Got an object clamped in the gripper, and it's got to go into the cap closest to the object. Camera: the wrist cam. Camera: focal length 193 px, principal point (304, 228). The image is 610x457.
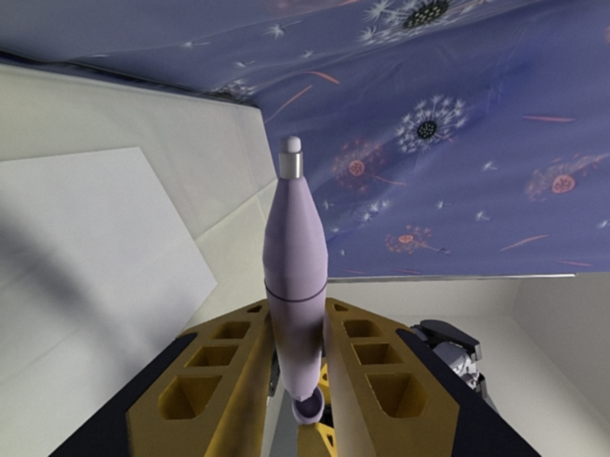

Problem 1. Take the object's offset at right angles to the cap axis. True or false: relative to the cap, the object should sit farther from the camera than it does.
True
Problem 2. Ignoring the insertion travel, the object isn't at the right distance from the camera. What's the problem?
It's too close to the camera.
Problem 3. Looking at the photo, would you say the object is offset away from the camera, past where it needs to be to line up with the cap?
No
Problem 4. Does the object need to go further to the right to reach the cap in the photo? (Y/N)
Y
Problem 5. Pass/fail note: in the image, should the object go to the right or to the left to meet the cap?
To the right
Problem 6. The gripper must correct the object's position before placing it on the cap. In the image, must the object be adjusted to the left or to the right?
To the right
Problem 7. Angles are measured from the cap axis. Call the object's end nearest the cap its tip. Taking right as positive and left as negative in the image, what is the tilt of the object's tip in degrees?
3°
